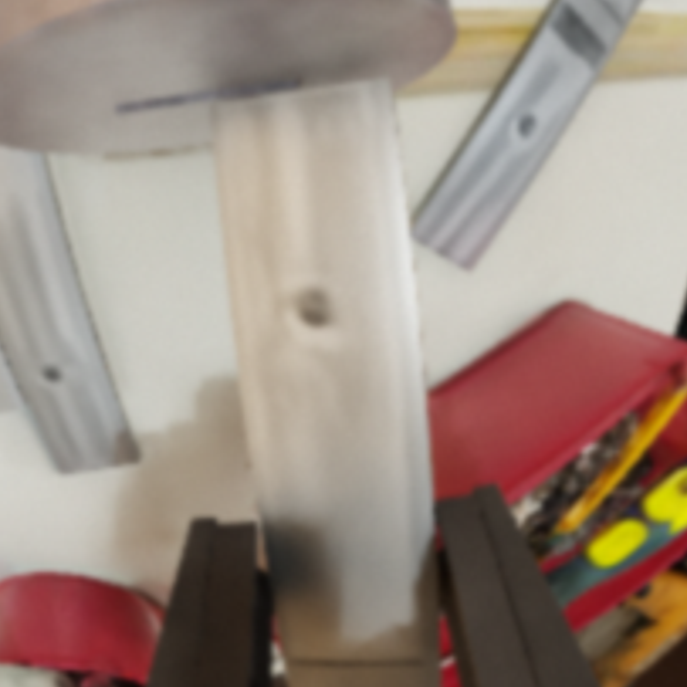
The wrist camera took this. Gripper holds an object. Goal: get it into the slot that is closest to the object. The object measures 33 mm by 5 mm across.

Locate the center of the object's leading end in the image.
[299, 93]
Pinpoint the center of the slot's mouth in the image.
[208, 95]
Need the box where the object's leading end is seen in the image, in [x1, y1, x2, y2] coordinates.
[207, 77, 392, 109]
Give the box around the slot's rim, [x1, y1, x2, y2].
[111, 77, 304, 114]
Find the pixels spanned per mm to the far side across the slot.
1.5
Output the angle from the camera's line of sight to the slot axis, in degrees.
74°
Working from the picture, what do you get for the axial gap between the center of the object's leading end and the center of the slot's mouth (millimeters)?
3 mm
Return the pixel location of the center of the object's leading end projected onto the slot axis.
[210, 111]
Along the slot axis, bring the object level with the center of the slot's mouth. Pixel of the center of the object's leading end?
[296, 78]
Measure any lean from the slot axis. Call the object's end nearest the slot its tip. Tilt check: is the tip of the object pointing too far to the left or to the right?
right
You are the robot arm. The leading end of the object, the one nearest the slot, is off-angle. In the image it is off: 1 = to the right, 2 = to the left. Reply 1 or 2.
1
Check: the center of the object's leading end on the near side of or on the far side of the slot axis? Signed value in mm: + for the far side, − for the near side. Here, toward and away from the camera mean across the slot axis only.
-1
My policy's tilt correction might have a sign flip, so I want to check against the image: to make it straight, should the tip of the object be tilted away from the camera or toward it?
The tip should be tilted away from the camera.
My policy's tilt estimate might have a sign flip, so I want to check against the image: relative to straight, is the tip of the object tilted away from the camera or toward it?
The tip is tilted toward the camera.
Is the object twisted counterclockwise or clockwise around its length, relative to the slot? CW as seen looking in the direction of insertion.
Counterclockwise
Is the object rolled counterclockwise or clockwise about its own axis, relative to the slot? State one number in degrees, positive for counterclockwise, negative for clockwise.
+22
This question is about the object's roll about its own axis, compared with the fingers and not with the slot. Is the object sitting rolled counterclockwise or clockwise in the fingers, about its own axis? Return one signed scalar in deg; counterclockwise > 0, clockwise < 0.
+10
